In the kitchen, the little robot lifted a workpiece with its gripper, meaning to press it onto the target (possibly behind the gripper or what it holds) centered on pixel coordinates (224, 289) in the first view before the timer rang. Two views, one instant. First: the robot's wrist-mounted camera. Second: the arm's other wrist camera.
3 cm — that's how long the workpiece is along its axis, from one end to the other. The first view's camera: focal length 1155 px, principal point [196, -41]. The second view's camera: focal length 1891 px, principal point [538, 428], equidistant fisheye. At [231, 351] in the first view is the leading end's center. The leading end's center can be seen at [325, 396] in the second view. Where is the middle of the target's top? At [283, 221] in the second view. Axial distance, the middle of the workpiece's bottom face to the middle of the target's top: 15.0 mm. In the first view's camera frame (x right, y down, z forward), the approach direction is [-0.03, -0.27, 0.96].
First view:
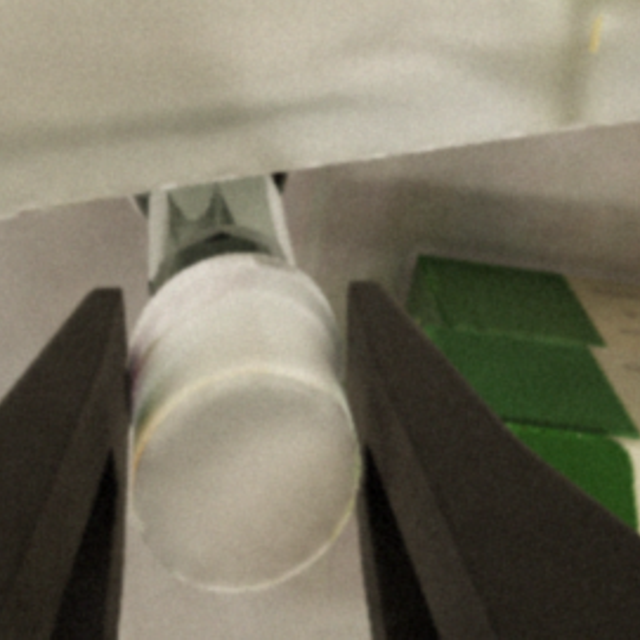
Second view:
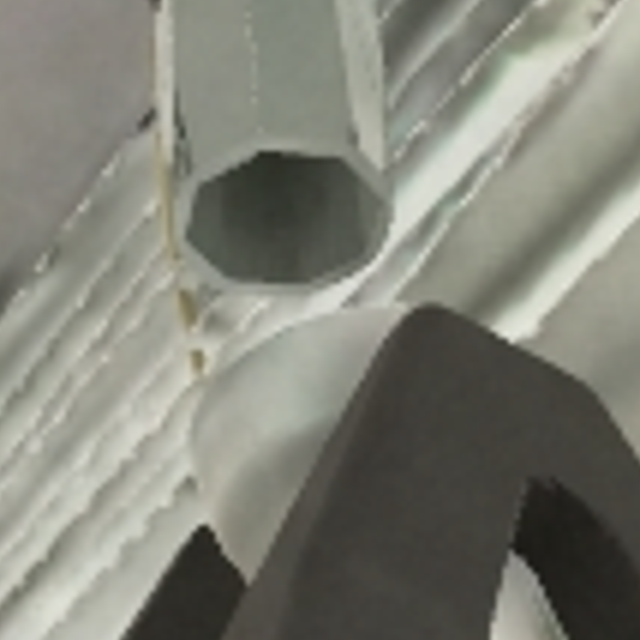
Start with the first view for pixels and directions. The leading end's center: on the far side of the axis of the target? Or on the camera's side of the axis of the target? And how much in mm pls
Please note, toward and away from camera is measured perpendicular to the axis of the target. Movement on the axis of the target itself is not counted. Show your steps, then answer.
The first view: leading end at [231, 351], target at [224, 289]
The second view: leading end at [325, 396], target at [283, 221]
Let g be the gap along the axis, d the offset away from the first view's camera, and s the offset to the right in the first view
s ≈ 0.2 mm
In the first view it looks 6.2 mm out along the axis: 0.53 g + 0.85 d = 6.2
In the second view it looks 11.9 mm out along the axis: 0.73 g - 0.4 d + 0.56 s = 11.9
Solving: g = 15.0 mm, d = -2.1 mm
Answer: camera's side, 2.1 mm
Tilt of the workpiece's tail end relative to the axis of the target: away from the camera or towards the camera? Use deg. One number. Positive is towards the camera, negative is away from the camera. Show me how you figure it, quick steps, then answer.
Leading end at [231, 351]
20 mm back along its center line: [240, 432]
If it were straight, that would be at [244, 489]
The difference has a component of 51.5 px towards the camera
At about 9.75 px/mm, that's 51.5 / 9.75 = 5.3 mm
Its tail end leans asin(5.3 / 20) = 15° that way, so its leading end points away from the camera
Answer: +15
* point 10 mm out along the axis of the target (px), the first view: [228, 339]
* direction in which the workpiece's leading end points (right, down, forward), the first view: [-0.01, -0.01, 1.00]
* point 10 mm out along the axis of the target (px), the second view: [294, 328]
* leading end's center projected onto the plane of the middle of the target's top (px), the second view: [305, 231]
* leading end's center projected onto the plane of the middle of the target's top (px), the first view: [224, 273]
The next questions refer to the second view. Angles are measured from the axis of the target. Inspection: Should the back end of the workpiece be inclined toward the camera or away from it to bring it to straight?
The back end should be inclined 9° toward the camera.
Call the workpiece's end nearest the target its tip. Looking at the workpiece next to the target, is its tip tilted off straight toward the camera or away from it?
Its tip is tilted off toward the camera.
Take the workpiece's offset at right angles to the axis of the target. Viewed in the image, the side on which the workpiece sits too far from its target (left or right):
Right
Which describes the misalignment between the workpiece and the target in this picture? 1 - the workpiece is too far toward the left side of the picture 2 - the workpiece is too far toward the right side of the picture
2
